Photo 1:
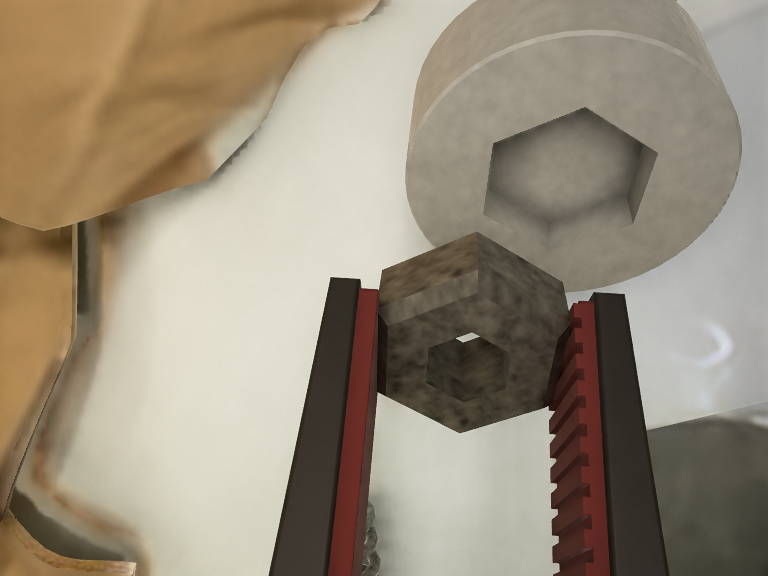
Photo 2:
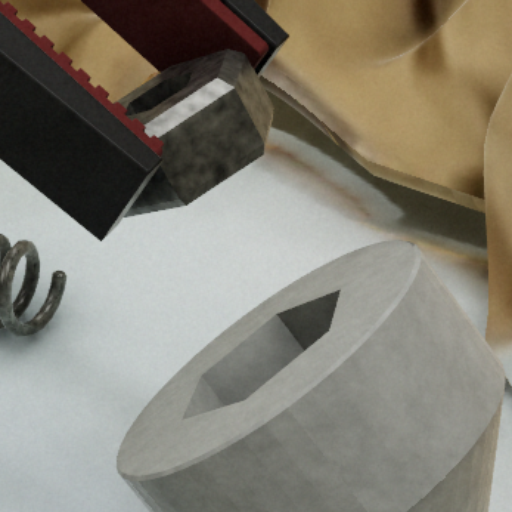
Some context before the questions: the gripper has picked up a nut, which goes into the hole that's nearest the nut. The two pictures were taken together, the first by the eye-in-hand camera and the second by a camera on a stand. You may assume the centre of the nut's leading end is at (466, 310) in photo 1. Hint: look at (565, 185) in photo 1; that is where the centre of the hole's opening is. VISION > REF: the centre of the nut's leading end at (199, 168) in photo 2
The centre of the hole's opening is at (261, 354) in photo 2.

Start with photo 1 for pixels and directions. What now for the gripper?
Swing the nut's rear end 2 degrees left and 11 degrees to the far side, pivoting on its leading end. Shift the nut 19.5 mm right and 2.2 mm to the near side. Then push it straight in.
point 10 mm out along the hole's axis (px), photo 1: (570, 218)
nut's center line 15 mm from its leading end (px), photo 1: (467, 366)
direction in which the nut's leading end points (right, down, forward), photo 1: [0.09, -0.58, 0.81]
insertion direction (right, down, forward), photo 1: [0.09, -0.73, 0.68]
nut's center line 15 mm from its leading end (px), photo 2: (158, 97)
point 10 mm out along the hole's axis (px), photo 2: (227, 309)
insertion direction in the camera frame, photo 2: [0.61, 0.77, 0.20]
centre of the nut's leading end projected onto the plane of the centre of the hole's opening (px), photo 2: (296, 299)
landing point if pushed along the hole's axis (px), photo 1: (468, 201)

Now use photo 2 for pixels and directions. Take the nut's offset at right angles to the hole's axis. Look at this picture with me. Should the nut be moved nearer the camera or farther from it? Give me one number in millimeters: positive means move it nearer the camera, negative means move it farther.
+16.3 mm

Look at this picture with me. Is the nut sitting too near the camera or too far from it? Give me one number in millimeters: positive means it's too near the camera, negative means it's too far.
-16.3 mm

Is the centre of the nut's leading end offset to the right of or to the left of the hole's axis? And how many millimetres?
right, 10.9 mm

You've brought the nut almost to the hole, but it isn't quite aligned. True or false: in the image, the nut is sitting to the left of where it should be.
False
